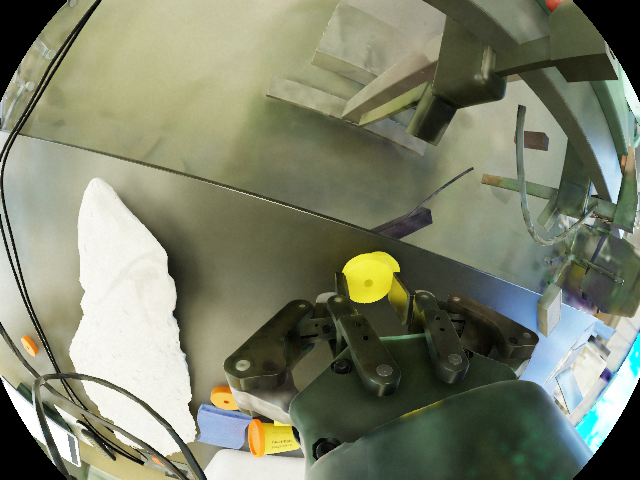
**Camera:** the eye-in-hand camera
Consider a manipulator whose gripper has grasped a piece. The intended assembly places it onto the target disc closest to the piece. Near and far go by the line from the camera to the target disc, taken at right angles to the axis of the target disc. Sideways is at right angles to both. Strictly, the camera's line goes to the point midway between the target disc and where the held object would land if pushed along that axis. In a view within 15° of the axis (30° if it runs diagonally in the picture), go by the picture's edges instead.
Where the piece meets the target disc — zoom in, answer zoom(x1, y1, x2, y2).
zoom(270, 180, 420, 330)
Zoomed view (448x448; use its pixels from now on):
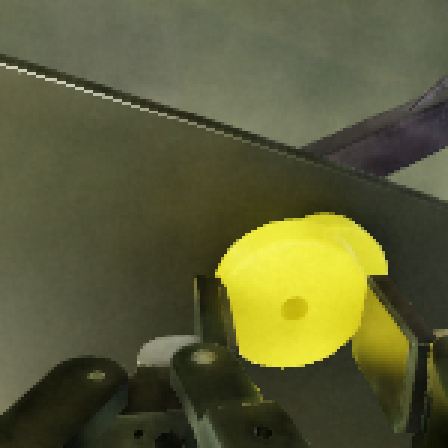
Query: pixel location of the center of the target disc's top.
(328, 291)
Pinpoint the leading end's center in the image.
(286, 284)
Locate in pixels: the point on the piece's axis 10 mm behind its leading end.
(294, 307)
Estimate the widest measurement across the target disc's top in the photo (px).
137
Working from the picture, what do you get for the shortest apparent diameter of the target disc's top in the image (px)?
109
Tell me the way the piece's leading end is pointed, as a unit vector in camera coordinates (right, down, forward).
[-0.01, -0.41, 0.91]
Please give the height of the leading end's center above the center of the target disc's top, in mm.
6.9
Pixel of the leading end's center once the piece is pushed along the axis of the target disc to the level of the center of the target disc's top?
(277, 271)
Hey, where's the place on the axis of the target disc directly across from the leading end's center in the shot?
(339, 303)
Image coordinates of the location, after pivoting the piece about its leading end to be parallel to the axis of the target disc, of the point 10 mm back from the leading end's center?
(301, 303)
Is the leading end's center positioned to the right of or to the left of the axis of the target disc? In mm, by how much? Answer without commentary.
7.0 mm left
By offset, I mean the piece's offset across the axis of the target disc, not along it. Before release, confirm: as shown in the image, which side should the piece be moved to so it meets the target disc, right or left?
Right
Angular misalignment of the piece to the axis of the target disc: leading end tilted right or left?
Right
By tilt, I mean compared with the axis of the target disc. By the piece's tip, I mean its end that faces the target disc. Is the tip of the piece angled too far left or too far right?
Too far right
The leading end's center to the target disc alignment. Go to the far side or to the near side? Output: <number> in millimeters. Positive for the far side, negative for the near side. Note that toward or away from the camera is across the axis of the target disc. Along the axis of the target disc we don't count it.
15.1
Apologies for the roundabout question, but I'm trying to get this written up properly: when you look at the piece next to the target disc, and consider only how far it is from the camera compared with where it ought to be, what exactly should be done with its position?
Move it farther from the camera
